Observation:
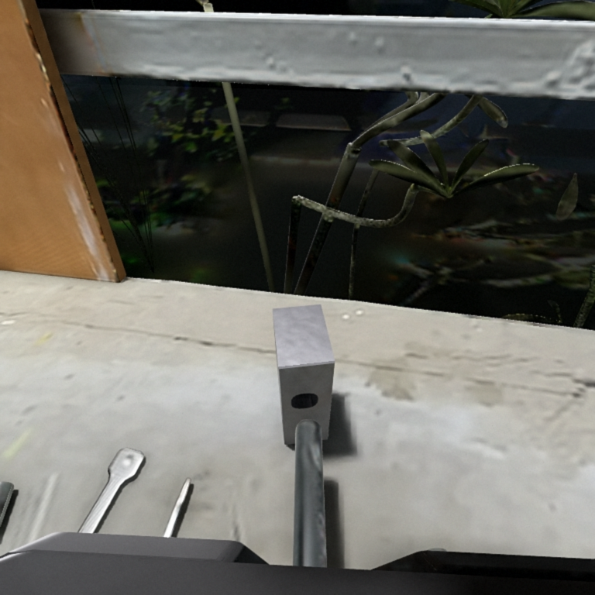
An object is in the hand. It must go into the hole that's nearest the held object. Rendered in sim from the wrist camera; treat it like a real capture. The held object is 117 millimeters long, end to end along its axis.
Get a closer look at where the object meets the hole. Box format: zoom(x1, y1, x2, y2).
zoom(260, 370, 420, 530)
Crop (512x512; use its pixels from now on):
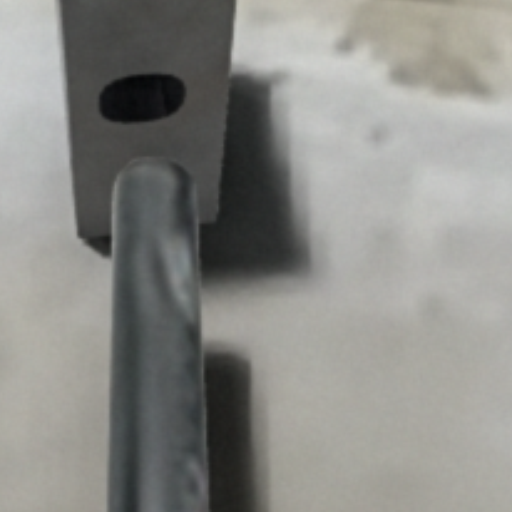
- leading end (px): (154, 172)

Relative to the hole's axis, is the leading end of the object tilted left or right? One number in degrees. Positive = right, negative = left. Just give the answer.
+8

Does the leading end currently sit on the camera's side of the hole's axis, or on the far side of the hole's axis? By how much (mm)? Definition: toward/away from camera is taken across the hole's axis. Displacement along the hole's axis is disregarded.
camera's side, 1 mm

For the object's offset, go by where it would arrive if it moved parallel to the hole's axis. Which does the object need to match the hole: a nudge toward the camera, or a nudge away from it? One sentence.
It needs a nudge away from the camera.
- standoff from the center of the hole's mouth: 10 mm
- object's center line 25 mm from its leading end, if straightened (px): (193, 422)

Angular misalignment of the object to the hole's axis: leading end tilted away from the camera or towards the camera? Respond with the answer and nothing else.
away
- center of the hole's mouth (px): (142, 98)
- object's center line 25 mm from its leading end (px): (156, 415)
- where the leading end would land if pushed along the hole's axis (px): (142, 94)
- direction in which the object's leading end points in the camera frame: [0.02, -0.61, 0.79]
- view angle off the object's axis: 57°
